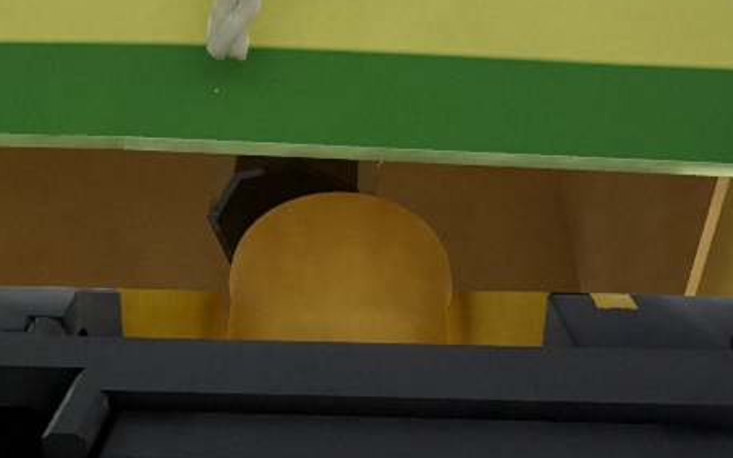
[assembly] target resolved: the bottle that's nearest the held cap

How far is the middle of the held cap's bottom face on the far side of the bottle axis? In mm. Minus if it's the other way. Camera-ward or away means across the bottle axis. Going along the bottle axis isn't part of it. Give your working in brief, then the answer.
Leading end at (340, 278), bottle at (291, 227)
Gap along the axis ≈ 16.9 mm
Pushed straight on, it lands at (344, 208)
Its miss has a component of 23.7 px to the near side
Scale that way ≈ 4.57 px/mm
Offset = 23.7 / 4.57 = 5.2 mm
=> -5.2
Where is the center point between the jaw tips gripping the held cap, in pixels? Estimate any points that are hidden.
(339, 340)
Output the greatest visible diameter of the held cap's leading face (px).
218
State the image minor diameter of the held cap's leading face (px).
161
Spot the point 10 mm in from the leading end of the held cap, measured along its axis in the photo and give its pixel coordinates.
(339, 323)
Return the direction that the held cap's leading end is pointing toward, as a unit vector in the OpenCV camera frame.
[0.04, -0.69, 0.73]
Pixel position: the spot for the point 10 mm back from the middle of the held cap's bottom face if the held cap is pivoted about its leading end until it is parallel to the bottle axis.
(337, 324)
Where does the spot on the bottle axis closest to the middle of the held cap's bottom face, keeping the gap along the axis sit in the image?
(283, 296)
